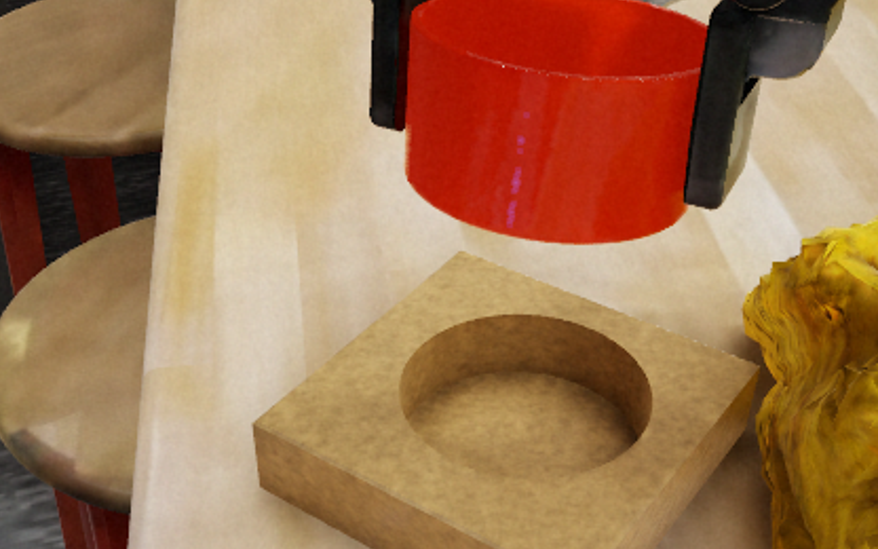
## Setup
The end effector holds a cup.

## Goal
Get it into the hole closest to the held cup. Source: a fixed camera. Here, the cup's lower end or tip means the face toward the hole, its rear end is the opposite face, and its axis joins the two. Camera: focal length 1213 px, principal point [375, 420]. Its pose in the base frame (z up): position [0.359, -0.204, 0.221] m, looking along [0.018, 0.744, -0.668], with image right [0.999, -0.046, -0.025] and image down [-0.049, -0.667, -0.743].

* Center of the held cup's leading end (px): [545, 186]
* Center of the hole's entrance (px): [524, 390]
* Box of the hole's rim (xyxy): [399, 314, 652, 478]
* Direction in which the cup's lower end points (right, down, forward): [-0.07, 0.83, 0.55]
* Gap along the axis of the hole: 60.1 mm
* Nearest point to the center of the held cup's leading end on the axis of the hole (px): [540, 176]
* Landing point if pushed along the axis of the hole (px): [528, 401]

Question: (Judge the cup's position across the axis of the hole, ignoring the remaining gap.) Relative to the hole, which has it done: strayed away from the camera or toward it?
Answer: toward

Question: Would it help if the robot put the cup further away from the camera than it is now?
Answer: Yes

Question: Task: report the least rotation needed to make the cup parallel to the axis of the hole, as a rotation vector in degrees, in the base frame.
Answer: [8, -6, 0]

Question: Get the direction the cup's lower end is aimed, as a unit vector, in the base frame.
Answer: [-0.10, -0.14, -0.99]

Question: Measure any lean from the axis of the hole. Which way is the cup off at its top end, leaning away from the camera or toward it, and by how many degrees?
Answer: Away from the camera, 9°

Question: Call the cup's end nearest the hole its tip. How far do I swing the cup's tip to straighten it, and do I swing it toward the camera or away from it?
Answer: 9°, away from the camera

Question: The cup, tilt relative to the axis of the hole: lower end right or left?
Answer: Left

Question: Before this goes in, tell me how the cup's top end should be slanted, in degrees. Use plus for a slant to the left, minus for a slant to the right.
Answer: +4°
